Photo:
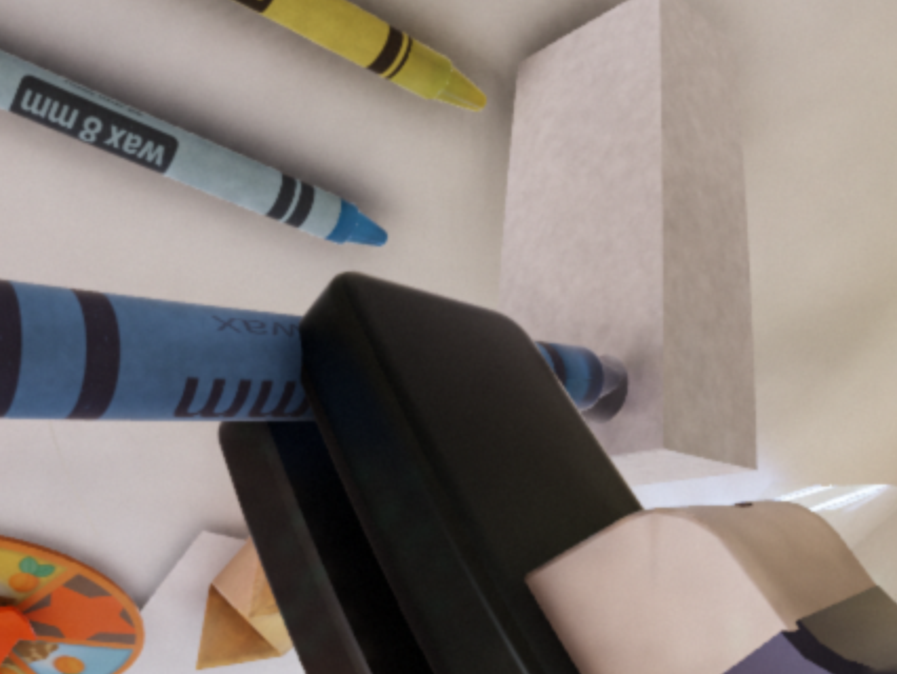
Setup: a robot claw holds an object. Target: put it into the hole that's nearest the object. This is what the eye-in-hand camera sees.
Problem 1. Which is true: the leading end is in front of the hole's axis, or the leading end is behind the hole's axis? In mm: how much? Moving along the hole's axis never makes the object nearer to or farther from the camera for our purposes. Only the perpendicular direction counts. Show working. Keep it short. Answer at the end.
Leading end at [613, 379], hole at [601, 389]
Gap along the axis ≈ 0.2 mm
Pushed straight in, it lands at [614, 379]
Its miss has a component of 9.0 px toward the viewer
Scale that way ≈ 5.59 px/mm
Offset = 9.0 / 5.59 = 1.6 mm
Answer: in front, 1.6 mm
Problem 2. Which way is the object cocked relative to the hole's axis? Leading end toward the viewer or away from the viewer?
away
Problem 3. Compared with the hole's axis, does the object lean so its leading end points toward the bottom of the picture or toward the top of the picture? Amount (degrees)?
up, 8 deg
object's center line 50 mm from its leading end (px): [311, 368]
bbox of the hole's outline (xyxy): [576, 354, 628, 423]
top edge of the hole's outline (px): [612, 355]
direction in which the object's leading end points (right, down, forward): [0.45, 0.11, 0.88]
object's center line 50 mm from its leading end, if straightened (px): [246, 255]
